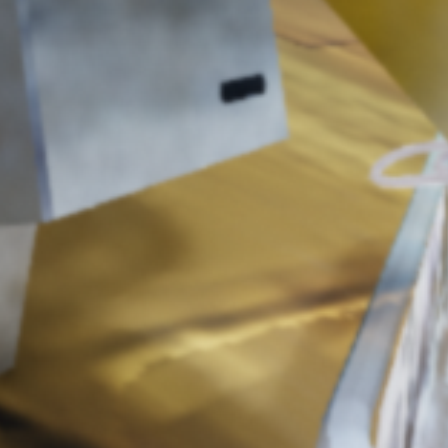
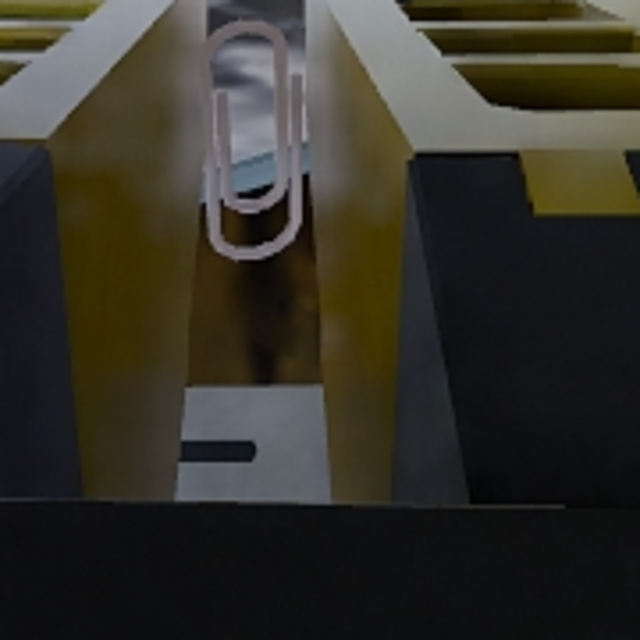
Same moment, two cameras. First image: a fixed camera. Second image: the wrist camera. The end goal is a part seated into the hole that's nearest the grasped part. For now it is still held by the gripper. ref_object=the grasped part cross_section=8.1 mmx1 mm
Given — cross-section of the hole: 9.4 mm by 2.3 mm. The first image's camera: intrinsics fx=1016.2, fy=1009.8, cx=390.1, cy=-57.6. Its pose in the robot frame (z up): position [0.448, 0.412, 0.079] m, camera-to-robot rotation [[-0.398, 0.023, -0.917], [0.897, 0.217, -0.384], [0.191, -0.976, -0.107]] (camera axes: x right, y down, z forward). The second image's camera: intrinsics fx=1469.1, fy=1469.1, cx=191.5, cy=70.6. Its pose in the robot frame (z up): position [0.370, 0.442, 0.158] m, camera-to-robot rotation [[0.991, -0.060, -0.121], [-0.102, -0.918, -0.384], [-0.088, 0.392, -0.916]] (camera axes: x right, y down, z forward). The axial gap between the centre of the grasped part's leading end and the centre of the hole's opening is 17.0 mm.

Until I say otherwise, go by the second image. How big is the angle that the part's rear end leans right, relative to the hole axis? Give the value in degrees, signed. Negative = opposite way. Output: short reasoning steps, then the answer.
Leading end at (256, 257)
20 mm back along its center line: (251, 101)
If it were straight, that would be at (231, 96)
The difference has a component of 18.6 px right
At about 13.0 px/mm, that's 18.6 / 13.0 = 1.4 mm
Its rear end leans asin(1.4 / 20) = 4° that way, so its leading end points left
=> 4
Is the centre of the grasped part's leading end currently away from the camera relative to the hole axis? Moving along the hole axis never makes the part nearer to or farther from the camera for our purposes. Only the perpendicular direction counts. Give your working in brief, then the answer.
The second image: leading end at (256, 257), hole at (206, 451)
The first image: leading end at (373, 168), hole at (243, 88)
Let g be the gap along the axis, d the offset away from the second image's camera, and s the offset to the right in the second image
s ≈ 7.6 mm
In the second image it looks 14.8 mm out along the axis: 0.52 g + 0.85 d - 0.04 s = 14.8
In the first image it looks 11.4 mm out along the axis: 0.84 g + 0.15 d - 0.52 s = 11.4
Solving: g = 17.0 mm, d = 7.4 mm
=> Yes
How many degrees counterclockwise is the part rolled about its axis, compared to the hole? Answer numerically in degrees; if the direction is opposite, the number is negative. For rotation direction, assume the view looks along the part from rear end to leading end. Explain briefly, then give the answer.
Across its leading end, its midline runs from (223, 264) to (290, 250)
Matched to the hole, that would run from (222, 256) to (291, 258)
So it's rolled about 16° counterclockwise
=> 16
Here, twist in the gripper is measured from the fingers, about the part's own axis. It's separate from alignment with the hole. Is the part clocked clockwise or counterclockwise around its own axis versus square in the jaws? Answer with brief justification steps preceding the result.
Across its leading end, its midline runs from (223, 264) to (290, 250)
Square in the fingers, that would run from (222, 257) to (291, 257)
So it's rolled about 14° counterclockwise
=> Counterclockwise
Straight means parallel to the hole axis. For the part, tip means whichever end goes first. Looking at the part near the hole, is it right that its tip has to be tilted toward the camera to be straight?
Yes
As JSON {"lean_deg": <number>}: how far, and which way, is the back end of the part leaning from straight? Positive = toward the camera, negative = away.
{"lean_deg": 2}
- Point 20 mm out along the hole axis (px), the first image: (411, 67)
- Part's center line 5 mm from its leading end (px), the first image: (418, 163)
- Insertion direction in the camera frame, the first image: [-0.90, 0.16, 0.40]
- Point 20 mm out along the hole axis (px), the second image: (176, 322)
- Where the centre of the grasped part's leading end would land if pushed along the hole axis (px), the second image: (274, 368)
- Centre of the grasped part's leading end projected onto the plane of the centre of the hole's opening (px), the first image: (224, 180)
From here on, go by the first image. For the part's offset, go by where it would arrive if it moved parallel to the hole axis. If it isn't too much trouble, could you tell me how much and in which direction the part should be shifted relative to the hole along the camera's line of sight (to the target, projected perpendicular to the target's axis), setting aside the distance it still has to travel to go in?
4.9 mm away from the camera
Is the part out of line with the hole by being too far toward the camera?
Yes
